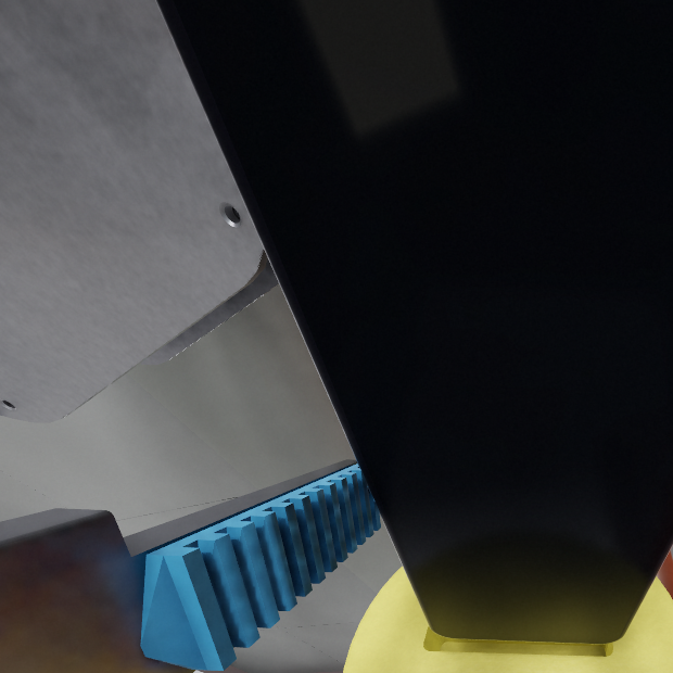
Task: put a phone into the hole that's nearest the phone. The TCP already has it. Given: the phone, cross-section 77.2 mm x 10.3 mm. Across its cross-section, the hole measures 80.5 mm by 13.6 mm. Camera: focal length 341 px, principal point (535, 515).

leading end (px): (527, 631)
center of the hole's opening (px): (517, 637)
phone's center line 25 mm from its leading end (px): (528, 602)
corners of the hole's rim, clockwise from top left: (429, 620), (610, 625), (614, 656), (421, 651)
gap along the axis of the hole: 5.0 mm
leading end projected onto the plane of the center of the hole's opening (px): (528, 636)
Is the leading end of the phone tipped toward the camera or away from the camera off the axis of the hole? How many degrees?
1° away
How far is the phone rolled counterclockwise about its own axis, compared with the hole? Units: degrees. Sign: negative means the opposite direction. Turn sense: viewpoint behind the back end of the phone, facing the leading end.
1
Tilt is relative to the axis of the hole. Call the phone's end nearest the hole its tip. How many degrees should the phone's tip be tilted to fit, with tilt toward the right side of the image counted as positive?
4°
